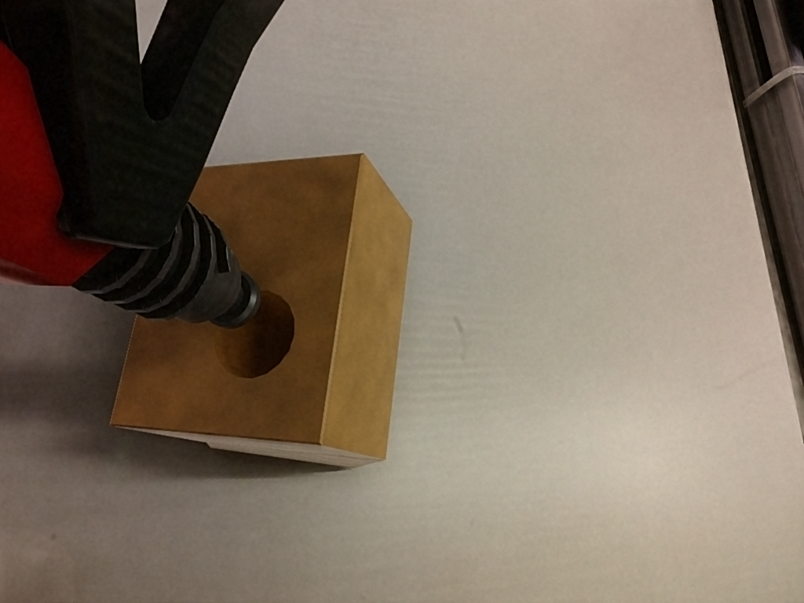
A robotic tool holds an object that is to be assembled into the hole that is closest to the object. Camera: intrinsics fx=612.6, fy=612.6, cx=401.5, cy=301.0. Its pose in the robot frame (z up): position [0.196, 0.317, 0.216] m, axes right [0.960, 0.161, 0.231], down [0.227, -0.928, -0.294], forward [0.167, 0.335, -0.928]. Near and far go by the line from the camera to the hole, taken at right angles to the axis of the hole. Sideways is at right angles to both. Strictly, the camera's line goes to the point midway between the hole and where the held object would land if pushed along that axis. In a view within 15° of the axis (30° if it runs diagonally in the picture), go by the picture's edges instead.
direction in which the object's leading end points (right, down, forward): [0.24, 0.29, 0.93]
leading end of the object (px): x=235, y=301
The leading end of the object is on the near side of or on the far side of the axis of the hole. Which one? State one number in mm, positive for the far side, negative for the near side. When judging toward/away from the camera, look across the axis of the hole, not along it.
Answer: -5
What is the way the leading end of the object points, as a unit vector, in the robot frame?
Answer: [0.45, 0.08, -0.89]
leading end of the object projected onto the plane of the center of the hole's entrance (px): x=277, y=324
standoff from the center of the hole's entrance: 17 mm
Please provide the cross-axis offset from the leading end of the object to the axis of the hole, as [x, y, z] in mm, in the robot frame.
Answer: [-4.8, -2.4, -3.2]
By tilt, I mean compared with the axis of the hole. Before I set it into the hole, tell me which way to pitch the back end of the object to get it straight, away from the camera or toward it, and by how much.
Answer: Away from the camera by 5°
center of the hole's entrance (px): x=253, y=333
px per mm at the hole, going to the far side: 3.6
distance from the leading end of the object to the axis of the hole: 6 mm
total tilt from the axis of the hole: 5 deg
